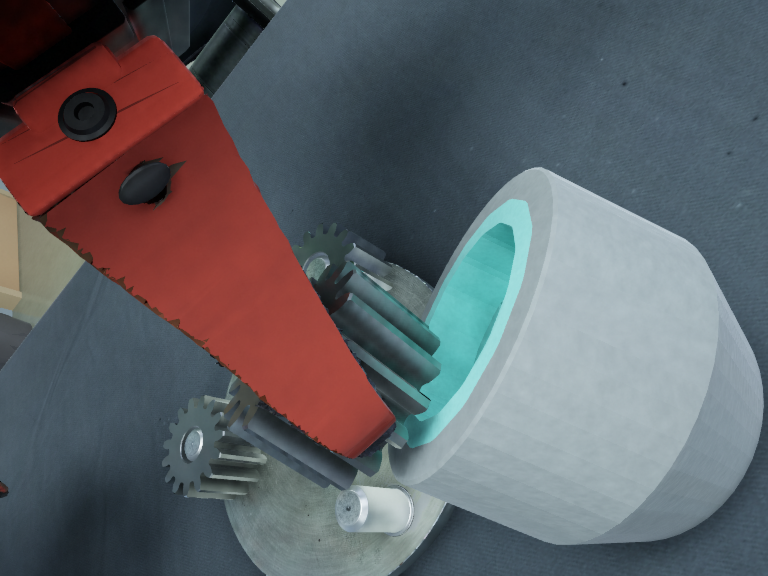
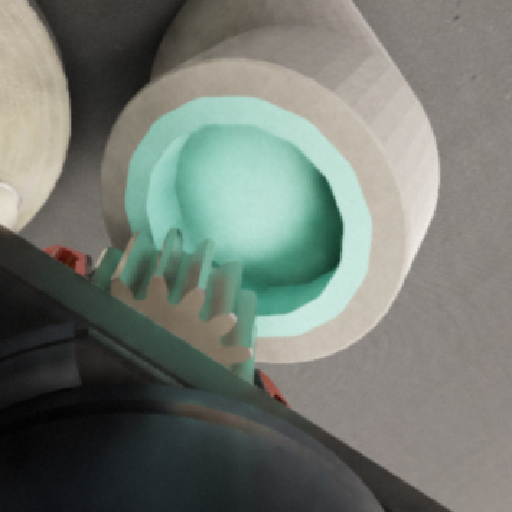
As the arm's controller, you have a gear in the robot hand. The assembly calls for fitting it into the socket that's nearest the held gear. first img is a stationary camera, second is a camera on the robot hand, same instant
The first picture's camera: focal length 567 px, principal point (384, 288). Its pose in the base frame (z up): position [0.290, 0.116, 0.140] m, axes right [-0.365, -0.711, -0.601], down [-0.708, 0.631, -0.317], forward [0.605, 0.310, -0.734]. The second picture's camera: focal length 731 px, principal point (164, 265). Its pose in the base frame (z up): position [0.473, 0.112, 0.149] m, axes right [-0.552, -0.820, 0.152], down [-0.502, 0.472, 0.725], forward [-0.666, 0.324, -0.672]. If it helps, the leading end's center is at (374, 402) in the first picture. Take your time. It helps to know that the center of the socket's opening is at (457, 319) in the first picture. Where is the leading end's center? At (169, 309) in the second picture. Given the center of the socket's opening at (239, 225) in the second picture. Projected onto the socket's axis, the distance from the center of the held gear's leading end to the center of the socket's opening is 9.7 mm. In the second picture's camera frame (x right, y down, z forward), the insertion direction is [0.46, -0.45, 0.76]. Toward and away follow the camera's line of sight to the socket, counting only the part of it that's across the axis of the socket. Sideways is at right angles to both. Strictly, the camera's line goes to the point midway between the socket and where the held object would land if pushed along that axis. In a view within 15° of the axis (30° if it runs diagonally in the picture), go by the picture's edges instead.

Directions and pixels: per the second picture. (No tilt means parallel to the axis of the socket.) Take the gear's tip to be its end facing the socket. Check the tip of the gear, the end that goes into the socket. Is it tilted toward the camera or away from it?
Away from it
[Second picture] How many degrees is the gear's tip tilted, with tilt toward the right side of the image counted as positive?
-13°
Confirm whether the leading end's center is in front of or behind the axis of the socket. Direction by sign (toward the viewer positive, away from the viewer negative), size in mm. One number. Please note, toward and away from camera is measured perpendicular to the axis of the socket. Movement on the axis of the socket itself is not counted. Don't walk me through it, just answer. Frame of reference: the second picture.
-25
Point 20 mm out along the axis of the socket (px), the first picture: (378, 283)
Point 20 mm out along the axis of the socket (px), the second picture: (202, 264)
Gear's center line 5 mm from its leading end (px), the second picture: (166, 319)
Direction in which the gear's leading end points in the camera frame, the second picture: [0.14, -0.42, 0.90]
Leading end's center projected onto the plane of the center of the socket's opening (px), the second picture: (186, 289)
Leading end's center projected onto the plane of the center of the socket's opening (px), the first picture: (412, 418)
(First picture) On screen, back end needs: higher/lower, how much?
Lower, 13°
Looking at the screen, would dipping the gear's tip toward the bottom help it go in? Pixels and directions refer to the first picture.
No
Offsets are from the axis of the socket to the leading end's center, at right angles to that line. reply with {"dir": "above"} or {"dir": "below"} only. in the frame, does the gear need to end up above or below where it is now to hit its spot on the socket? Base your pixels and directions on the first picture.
{"dir": "above"}
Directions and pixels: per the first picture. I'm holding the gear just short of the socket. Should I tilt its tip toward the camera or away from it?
Toward the camera.
